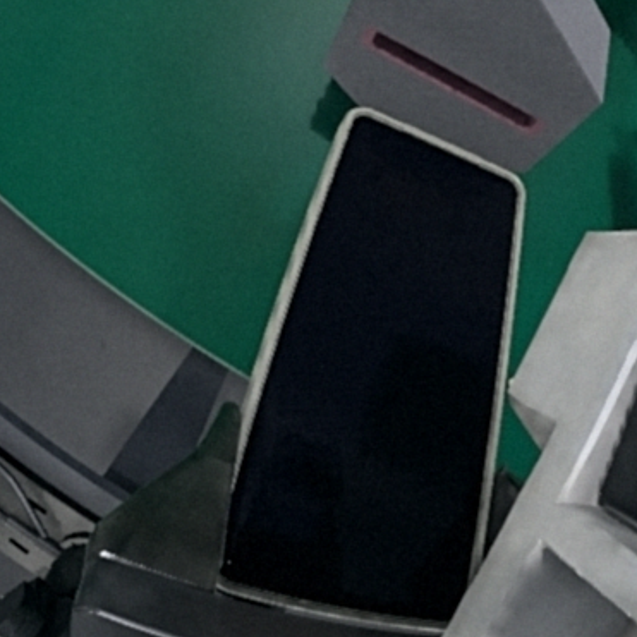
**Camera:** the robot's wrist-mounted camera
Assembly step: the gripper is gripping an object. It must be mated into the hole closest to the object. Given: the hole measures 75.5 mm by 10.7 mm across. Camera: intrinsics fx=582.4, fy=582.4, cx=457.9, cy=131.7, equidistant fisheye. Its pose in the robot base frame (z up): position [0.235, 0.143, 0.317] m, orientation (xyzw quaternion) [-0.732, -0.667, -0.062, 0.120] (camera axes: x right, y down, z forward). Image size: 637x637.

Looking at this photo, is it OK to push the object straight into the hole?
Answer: Not yet. Swing the object's tail end 5.6° left and 2.9° away from the camera, pivoting on its leading end. Move the object 3 mm left and 4 mm toward the camera. Then slide it straight in.

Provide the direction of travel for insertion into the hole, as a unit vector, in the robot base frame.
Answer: [-0.74, 0.47, -0.48]

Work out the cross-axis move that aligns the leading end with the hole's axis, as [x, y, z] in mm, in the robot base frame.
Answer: [-3.4, -2.2, 3.1]

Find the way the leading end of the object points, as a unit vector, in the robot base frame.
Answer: [-0.75, 0.37, -0.54]
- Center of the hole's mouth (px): (454, 83)
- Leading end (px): (438, 146)
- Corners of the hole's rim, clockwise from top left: (376, 30), (539, 119), (525, 132), (368, 46)
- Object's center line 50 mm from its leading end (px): (412, 260)
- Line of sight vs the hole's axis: 45.9°
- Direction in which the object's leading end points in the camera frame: [0.15, -0.73, 0.67]
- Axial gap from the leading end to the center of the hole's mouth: 30 mm
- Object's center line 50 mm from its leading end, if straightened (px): (397, 259)
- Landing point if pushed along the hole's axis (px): (458, 92)
